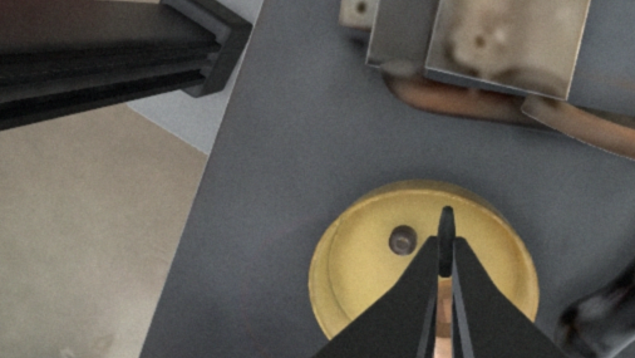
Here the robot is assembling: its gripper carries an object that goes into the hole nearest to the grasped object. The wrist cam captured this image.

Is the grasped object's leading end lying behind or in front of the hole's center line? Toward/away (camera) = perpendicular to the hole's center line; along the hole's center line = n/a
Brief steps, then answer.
Leading end at [445, 272], hole at [447, 310]
Gap along the axis ≈ 13.1 mm
Pushed straight in, it lands at [450, 301]
Its miss has a component of 8.1 px away from the viewer
Scale that way ≈ 2.84 px/mm
Offset = 8.1 / 2.84 = 2.9 mm
So: behind
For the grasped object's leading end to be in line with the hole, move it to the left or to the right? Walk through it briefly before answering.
Leading end at [445, 272], hole at [447, 310]
Gap along the axis ≈ 13.1 mm
Pushed straight in, it lands at [450, 301]
Its miss has a component of 3.7 px to the right
Scale that way ≈ 3.25 px/mm
Offset = 3.7 / 3.25 = 1.1 mm
So: left
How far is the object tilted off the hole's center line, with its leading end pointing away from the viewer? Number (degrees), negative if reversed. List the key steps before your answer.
If it were straight, the object would be seen about 41° from end-on
It's seen about 42° from end-on
Its rear end leans 42 - 41 = 1° away from the viewer, so its leading end points toward the viewer
So: -1
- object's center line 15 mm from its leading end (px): [446, 233]
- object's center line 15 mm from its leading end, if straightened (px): [438, 234]
